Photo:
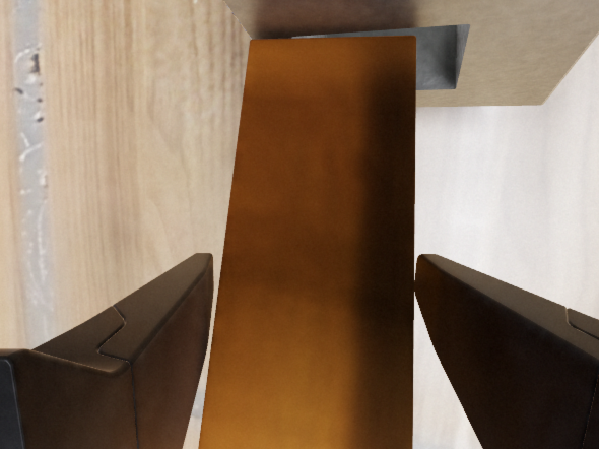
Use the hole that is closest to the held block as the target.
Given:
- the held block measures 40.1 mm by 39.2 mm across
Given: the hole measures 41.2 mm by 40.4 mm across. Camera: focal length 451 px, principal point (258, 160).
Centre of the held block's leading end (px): (334, 74)
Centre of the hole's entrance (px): (381, 65)
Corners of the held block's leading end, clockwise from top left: (249, 37), (416, 33), (402, 103), (276, 102)
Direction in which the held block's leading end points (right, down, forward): [0.11, -0.95, 0.28]
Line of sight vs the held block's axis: 62.2°
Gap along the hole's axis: 2.9 mm
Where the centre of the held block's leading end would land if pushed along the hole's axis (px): (334, 64)
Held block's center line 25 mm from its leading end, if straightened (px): (328, 160)
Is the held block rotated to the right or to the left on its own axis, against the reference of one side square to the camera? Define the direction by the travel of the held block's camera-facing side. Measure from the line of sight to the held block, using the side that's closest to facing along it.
Left
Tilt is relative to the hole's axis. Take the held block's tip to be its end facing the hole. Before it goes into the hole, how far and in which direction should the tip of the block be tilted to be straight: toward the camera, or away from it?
5.2° toward the camera
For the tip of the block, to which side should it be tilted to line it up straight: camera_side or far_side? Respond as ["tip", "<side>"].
["tip", "camera_side"]
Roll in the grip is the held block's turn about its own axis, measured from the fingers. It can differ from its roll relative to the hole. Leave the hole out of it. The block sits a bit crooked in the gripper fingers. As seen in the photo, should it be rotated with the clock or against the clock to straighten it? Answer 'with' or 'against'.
with
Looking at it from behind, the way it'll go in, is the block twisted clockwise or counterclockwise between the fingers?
counterclockwise
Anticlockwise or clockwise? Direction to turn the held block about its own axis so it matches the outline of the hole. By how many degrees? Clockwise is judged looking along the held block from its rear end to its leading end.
6.1° anticlockwise
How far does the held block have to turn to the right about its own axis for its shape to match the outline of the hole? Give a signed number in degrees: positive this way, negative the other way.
-6.1
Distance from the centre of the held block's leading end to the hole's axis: 12.8 mm
